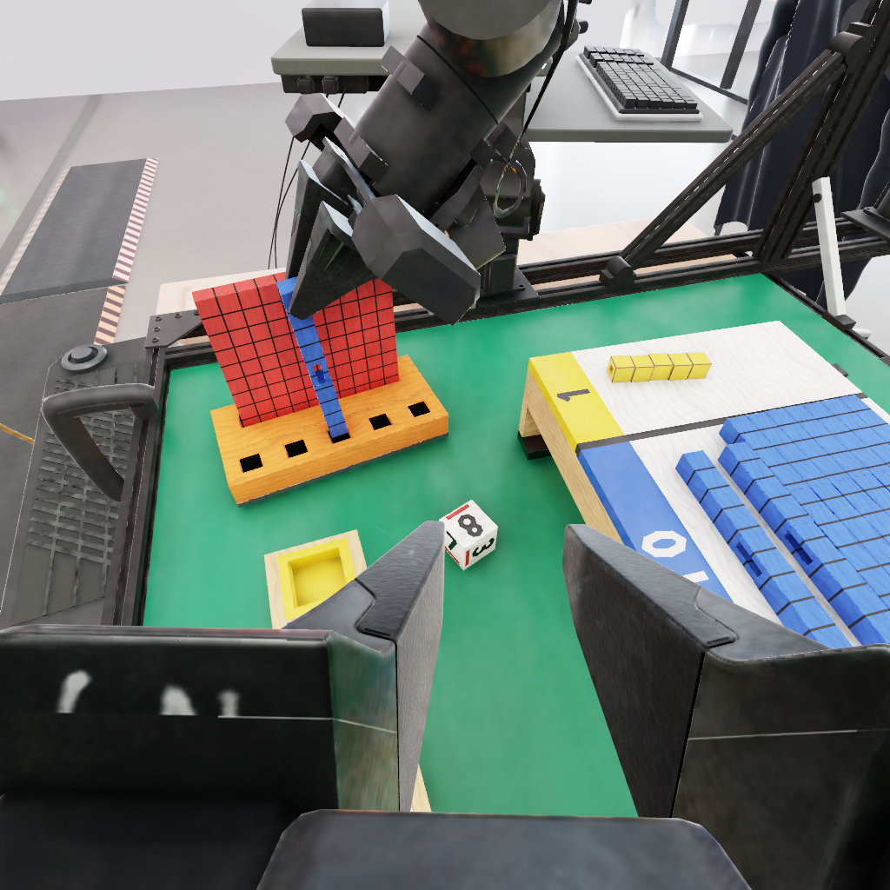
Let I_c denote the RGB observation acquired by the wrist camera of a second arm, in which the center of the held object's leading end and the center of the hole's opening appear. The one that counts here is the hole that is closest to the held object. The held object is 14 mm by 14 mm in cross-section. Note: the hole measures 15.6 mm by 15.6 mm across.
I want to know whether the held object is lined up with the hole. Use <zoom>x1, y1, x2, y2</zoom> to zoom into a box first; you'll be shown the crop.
<zoom>290, 370, 390, 470</zoom>
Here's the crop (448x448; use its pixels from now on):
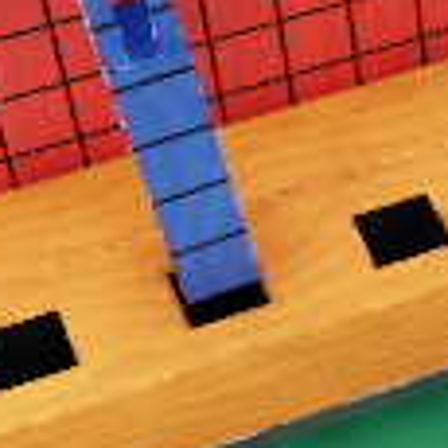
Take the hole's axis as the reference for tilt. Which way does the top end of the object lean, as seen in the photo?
Left
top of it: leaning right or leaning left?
left
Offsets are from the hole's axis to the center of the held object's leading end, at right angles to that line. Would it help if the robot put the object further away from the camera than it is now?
No
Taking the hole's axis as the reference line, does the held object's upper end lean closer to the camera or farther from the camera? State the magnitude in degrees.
Closer, 4.3°
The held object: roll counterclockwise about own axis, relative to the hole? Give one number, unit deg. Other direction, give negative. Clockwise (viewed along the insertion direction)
-2.4
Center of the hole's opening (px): (218, 285)
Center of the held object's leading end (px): (214, 265)
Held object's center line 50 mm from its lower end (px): (150, 77)
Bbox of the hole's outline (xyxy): [162, 243, 274, 328]
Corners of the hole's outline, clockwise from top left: (162, 270), (247, 243), (274, 300), (188, 328)
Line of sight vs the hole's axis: 44.9°
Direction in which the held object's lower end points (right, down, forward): [0.05, 0.60, 0.80]
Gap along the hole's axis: 3 mm
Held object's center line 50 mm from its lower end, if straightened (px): (169, 57)
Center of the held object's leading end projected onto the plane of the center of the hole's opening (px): (216, 277)
